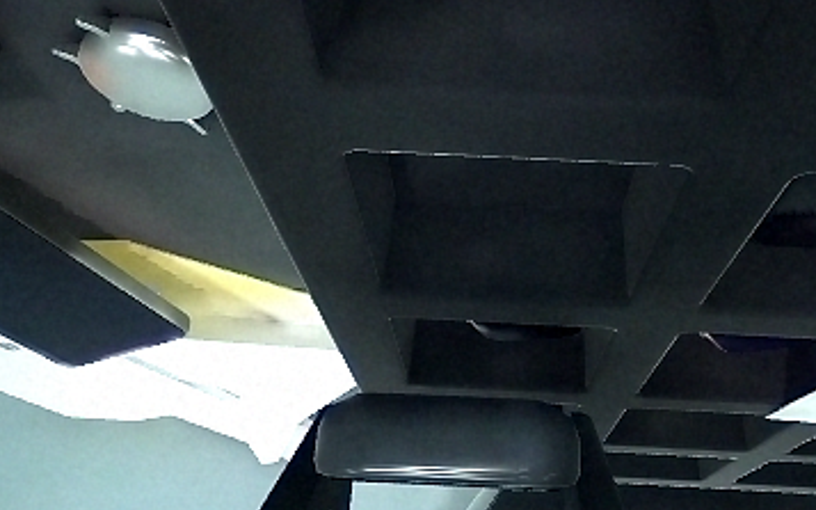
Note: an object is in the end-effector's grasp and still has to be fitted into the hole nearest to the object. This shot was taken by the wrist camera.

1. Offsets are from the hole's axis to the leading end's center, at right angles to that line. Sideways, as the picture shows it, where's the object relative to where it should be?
Too far left
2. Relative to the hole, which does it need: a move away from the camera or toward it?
away
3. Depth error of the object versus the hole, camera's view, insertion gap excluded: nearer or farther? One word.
nearer
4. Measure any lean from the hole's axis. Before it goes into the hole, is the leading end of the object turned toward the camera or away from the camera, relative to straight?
toward
